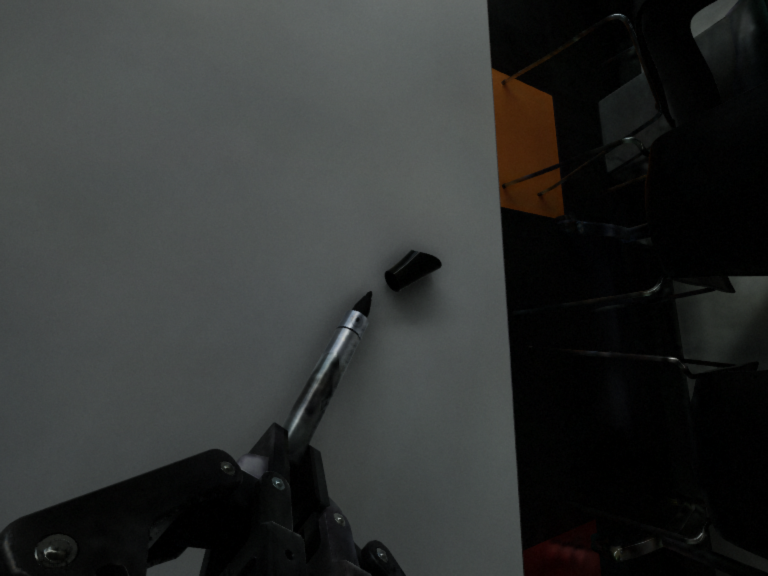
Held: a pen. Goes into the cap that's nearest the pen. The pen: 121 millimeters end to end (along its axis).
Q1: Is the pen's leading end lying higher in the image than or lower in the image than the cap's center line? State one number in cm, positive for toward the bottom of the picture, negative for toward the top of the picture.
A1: -0.1
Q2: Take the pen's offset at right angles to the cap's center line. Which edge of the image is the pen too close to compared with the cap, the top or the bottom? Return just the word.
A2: top
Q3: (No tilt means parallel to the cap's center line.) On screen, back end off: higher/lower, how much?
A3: Lower, 24°
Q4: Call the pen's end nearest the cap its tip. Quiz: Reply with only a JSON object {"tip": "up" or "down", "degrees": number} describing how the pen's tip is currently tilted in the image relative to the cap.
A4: {"tip": "up", "degrees": 24}
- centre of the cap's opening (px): (392, 281)
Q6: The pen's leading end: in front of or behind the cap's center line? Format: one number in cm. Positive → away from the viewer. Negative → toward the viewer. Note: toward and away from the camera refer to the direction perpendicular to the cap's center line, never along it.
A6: 0.1
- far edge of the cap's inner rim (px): (388, 283)
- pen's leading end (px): (371, 291)
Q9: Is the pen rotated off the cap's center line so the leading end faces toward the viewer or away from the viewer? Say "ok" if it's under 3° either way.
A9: away
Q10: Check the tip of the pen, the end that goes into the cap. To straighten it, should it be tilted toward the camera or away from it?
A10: Toward the camera
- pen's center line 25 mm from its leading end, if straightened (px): (339, 310)
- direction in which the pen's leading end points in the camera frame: [0.34, -0.69, 0.64]
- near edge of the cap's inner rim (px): (396, 278)
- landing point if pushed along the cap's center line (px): (390, 279)
